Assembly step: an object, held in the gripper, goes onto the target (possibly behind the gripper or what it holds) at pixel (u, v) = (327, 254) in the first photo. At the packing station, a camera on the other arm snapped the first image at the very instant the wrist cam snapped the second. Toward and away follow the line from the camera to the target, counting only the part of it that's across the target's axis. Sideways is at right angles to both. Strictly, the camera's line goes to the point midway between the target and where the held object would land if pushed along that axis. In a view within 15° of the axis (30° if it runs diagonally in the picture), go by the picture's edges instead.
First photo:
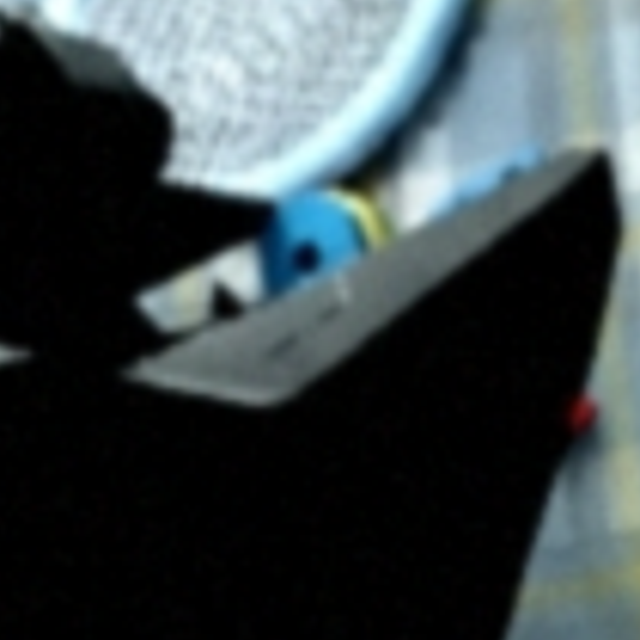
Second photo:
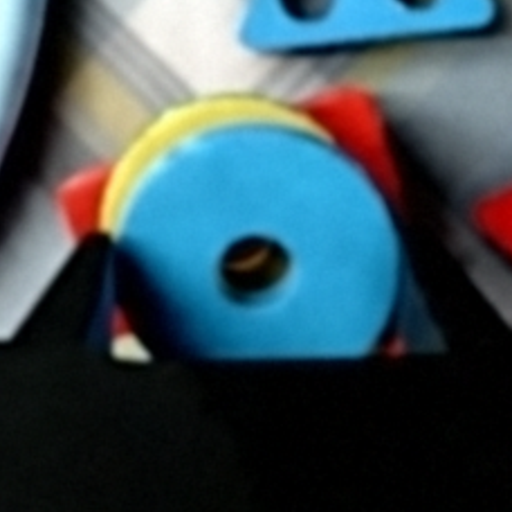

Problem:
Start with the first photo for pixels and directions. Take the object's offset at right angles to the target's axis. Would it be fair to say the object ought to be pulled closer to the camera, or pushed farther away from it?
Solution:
pushed
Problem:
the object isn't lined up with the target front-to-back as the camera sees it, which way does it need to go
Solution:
back, away from the camera
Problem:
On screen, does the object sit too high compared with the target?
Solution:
No
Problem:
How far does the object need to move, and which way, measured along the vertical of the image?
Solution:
3.2 mm toward the top
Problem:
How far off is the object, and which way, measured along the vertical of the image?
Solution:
3.2 mm toward the bottom
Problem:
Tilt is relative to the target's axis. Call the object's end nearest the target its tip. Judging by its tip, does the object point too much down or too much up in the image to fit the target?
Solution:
up
